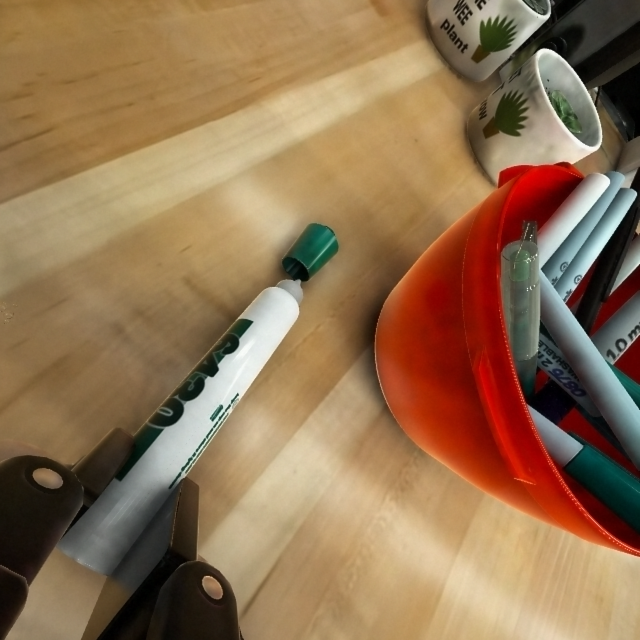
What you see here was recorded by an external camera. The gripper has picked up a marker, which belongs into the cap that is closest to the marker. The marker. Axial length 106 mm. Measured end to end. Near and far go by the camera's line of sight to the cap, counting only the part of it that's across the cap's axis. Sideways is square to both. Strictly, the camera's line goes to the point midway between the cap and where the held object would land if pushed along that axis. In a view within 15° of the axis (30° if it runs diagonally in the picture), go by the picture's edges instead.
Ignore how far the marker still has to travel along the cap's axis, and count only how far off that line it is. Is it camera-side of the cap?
Yes.

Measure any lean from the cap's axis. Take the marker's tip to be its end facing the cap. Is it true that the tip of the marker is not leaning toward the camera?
Yes

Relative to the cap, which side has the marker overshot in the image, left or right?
Right

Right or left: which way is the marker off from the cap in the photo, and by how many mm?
Right, 4 mm

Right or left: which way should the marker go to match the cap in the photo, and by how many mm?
Left, 4 mm
